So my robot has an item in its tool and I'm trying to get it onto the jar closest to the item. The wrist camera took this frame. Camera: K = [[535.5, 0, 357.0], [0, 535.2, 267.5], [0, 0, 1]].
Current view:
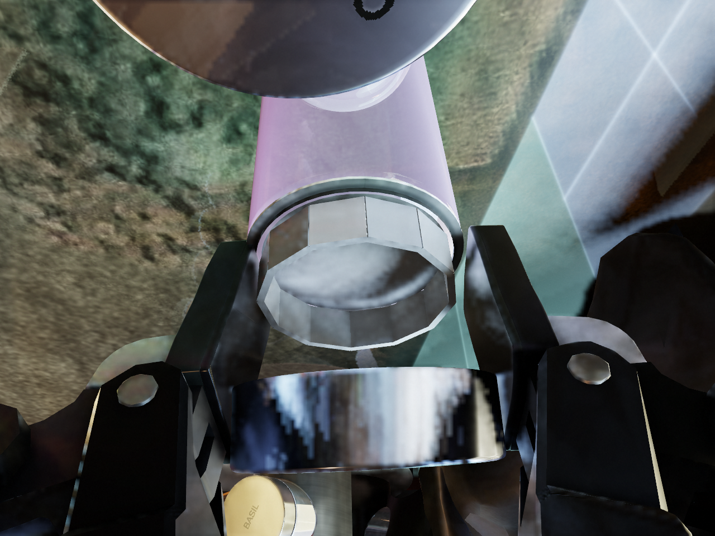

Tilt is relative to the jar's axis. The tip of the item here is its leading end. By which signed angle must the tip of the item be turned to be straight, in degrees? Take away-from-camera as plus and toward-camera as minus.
+19°
